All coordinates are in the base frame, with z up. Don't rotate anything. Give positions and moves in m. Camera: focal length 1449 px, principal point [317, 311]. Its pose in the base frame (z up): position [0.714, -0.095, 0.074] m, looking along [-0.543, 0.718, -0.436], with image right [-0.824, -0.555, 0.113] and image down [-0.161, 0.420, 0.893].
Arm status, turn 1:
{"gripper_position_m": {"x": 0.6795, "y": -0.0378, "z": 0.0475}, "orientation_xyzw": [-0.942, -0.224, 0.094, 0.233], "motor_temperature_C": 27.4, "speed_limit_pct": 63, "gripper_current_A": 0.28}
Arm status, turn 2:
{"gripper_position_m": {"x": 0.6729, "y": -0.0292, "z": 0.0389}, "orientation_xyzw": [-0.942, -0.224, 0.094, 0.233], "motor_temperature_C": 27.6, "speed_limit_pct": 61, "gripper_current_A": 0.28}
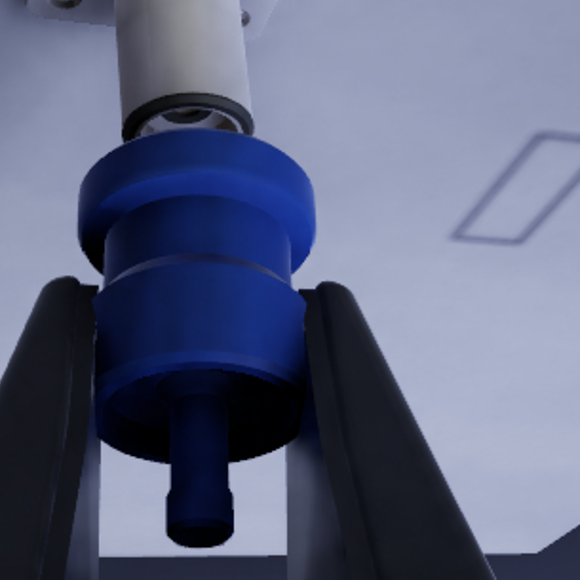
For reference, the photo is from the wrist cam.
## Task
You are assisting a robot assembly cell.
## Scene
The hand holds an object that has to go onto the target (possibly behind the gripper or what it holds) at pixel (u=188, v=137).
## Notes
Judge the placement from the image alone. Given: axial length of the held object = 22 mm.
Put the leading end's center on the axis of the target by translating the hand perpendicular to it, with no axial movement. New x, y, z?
{"x": 0.6713, "y": -0.0263, "z": 0.0389}

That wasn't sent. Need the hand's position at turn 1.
{"x": 0.6795, "y": -0.0378, "z": 0.0475}
